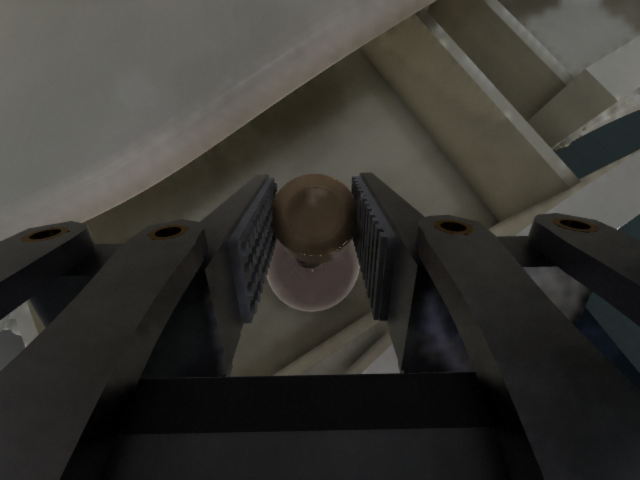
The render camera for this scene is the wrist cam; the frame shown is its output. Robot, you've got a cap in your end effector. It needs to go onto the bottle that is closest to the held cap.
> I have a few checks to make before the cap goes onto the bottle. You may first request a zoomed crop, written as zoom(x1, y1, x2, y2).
zoom(190, 160, 360, 330)
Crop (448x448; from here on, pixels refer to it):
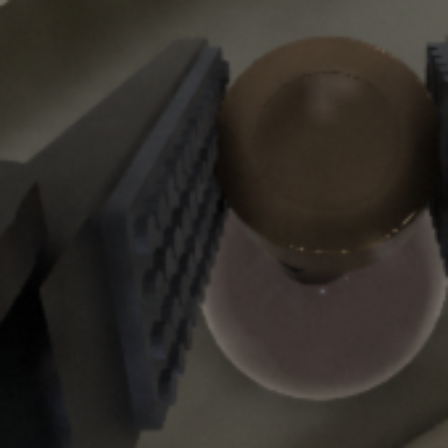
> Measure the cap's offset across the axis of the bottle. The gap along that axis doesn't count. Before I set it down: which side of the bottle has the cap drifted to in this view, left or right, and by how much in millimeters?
Right, 7.2 millimeters
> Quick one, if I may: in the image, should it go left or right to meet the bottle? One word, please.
left
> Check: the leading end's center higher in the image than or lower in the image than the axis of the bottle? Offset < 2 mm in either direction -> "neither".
Lower
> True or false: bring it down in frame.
False
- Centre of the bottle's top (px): [308, 221]
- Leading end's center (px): [330, 173]
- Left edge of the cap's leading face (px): [228, 173]
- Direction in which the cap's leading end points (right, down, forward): [0.00, 0.24, 0.97]
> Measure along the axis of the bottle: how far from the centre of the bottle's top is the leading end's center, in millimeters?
Hard to tell when looking along the axis: probably 44 to 62 mm. A side view would help.
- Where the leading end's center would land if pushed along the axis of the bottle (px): [340, 246]
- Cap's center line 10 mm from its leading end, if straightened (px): [327, 152]
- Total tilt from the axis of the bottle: 1.5°
